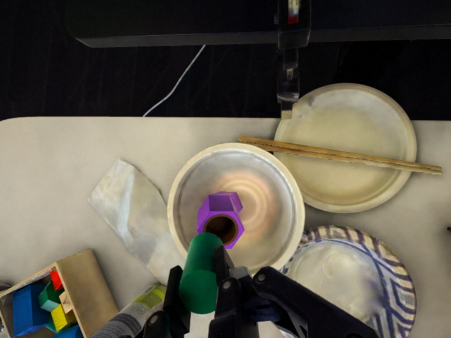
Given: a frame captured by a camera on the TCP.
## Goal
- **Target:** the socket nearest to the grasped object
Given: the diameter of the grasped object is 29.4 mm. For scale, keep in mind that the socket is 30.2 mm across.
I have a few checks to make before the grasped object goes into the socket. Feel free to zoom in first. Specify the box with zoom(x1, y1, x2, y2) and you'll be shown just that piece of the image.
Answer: zoom(120, 160, 270, 310)
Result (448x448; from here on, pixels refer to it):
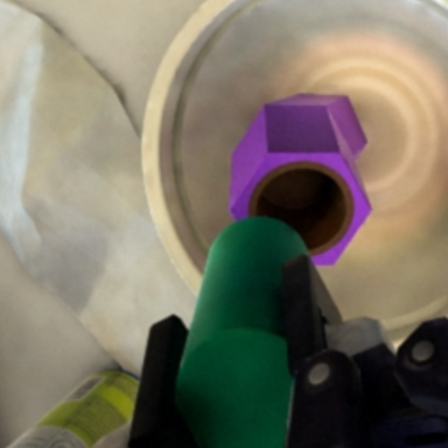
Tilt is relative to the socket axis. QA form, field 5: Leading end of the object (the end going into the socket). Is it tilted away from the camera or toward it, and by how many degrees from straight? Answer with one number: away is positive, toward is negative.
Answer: 7°
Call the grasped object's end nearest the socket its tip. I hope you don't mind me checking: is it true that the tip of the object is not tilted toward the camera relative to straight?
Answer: Yes
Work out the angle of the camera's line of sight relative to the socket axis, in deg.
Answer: 29 deg
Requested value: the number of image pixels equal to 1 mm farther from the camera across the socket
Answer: 2.7
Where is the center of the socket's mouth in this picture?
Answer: (301, 210)
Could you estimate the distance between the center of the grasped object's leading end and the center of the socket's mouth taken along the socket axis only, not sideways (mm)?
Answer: 30.6 mm
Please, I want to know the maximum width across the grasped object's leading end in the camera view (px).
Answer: 102 px
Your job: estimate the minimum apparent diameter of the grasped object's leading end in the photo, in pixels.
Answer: 97 px
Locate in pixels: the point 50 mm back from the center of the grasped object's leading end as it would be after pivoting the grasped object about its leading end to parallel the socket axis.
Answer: (262, 393)
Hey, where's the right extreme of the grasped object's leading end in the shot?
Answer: (309, 260)
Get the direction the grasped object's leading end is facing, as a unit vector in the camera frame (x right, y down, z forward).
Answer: [-0.04, -0.12, 0.99]
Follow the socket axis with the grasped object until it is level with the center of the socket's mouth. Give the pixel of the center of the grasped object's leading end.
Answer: (257, 212)
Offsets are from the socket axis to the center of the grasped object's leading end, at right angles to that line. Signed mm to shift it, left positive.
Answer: -14.6 mm
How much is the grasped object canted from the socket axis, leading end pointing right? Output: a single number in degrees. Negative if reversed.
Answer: +2
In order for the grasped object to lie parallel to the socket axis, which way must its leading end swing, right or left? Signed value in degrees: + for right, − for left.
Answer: -2
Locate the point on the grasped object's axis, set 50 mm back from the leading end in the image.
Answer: (249, 369)
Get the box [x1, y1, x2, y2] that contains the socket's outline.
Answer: [256, 168, 346, 251]
